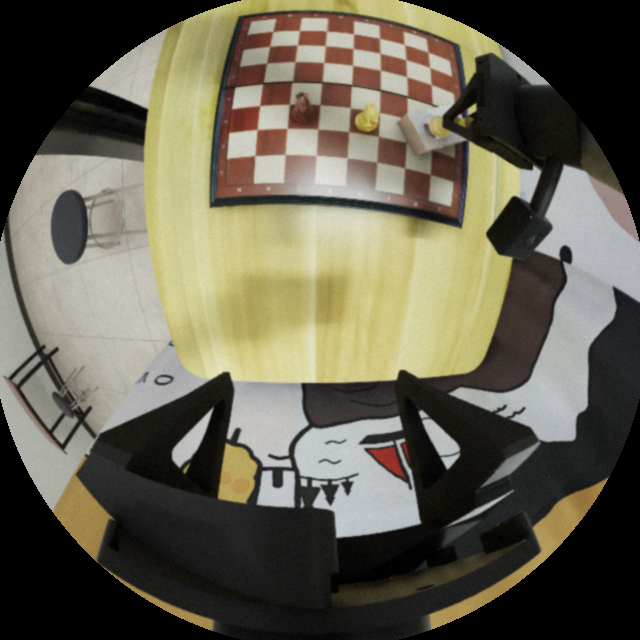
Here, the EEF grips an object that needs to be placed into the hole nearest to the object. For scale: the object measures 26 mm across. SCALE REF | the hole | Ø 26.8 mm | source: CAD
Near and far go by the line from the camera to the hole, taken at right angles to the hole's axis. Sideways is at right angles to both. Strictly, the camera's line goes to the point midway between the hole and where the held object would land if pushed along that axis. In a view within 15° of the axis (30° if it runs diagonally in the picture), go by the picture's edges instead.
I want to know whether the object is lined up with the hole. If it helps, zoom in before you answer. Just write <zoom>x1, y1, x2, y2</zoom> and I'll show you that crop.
<zoom>390, 60, 490, 160</zoom>
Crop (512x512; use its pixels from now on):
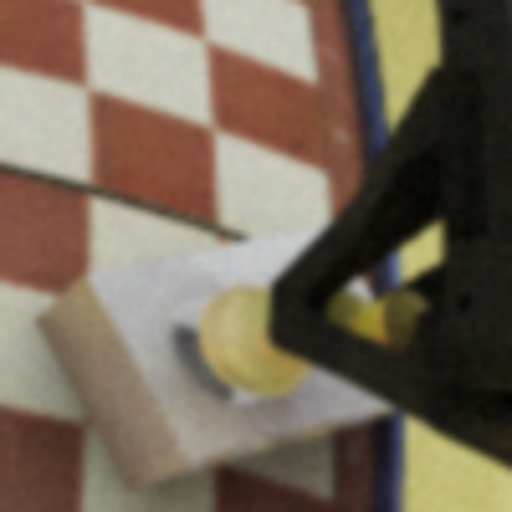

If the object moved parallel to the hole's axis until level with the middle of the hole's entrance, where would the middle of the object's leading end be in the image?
(226, 351)

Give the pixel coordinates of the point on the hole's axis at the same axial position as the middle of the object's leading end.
(241, 340)

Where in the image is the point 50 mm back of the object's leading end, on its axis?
(409, 328)

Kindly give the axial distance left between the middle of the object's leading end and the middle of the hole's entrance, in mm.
7.6 mm

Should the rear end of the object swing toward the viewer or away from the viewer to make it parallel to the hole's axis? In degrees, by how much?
toward, 1.3 deg

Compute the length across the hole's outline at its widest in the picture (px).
122 px

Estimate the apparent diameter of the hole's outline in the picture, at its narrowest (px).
86 px

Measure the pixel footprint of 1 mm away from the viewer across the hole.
3.3

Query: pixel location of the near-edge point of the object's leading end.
(207, 362)

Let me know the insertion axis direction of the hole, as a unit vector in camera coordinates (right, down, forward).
[-0.03, -0.45, 0.89]

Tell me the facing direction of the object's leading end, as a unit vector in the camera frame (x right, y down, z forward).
[-0.20, -0.59, 0.78]

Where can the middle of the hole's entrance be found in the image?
(225, 349)

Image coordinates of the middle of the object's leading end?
(242, 341)

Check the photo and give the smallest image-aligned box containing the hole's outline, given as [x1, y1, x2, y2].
[171, 297, 277, 403]
